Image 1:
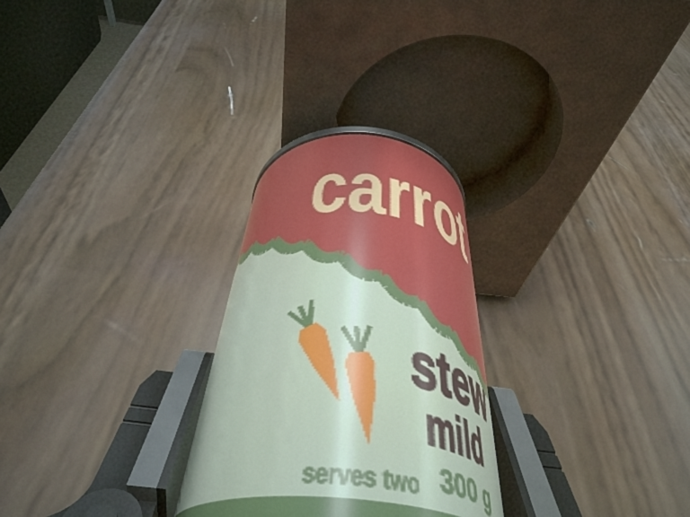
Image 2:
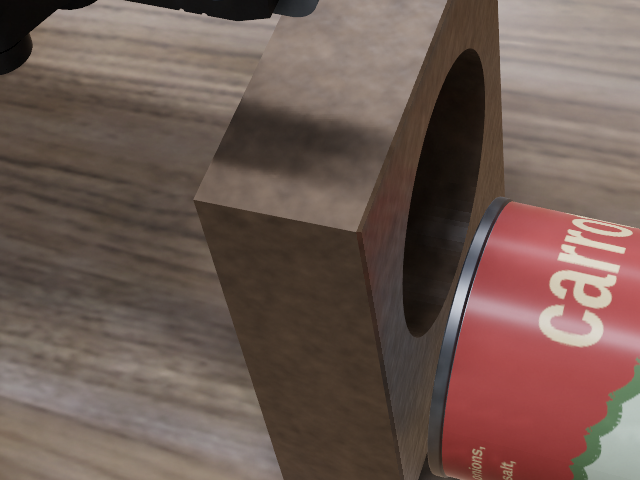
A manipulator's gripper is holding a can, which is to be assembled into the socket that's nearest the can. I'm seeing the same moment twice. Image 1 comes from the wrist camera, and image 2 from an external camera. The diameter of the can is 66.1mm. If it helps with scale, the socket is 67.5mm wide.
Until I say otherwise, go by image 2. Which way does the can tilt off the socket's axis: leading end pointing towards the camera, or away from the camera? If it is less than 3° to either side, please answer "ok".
ok

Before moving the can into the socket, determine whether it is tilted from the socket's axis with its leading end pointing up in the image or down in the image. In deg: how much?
up, 1°

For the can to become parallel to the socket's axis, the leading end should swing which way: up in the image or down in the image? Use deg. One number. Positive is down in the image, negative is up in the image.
1

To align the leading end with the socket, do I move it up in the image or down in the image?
up

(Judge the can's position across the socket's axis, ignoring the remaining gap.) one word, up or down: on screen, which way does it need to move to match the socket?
up

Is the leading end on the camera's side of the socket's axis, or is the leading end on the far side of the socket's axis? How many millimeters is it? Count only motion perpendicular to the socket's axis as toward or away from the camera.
far side, 5.6 mm

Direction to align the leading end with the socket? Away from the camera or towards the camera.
towards

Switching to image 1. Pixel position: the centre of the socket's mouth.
x=444, y=145

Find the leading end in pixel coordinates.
x=358, y=212

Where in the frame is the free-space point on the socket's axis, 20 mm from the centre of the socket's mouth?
x=450, y=189

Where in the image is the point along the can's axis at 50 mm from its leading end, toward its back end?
x=349, y=353

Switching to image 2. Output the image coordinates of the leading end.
x=468, y=335

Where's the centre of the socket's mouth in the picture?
x=446, y=194

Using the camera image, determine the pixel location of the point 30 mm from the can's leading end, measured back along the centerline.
x=596, y=366

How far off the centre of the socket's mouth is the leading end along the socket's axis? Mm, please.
10.5 mm

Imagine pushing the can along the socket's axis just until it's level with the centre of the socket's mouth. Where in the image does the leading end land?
x=425, y=325

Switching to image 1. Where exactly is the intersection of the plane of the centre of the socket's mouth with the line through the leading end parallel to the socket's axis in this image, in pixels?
x=358, y=190

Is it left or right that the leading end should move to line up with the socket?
right
